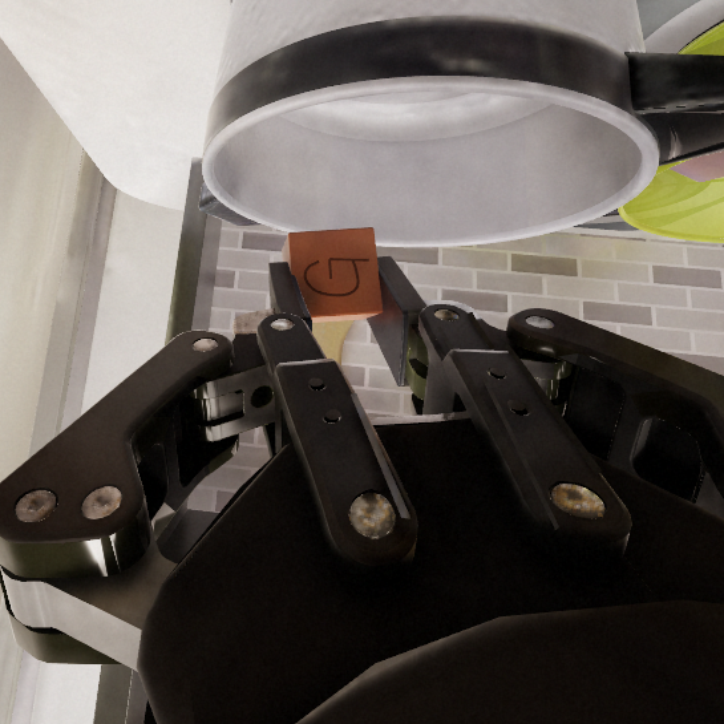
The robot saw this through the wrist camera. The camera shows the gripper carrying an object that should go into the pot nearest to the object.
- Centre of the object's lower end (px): [324, 238]
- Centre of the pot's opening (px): [403, 194]
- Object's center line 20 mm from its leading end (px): [330, 303]
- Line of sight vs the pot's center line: 70°
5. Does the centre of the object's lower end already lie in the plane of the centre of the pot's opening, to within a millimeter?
No
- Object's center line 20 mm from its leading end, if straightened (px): [320, 303]
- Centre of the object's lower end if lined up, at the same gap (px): [402, 243]
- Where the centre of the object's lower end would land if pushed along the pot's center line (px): [327, 190]
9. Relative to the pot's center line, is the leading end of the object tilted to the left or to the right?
Left
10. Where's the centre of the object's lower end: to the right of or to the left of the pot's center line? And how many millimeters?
Left, 23 mm
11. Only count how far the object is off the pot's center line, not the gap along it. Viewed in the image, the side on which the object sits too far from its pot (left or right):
Left
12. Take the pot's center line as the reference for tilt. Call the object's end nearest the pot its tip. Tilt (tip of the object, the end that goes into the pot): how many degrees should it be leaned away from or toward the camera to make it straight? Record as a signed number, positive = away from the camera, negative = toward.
4°
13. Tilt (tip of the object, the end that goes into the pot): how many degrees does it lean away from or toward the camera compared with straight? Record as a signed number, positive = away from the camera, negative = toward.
-4°
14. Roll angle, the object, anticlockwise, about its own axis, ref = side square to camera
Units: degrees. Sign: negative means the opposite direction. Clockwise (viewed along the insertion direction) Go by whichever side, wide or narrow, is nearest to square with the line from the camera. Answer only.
-10
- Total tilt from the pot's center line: 10°
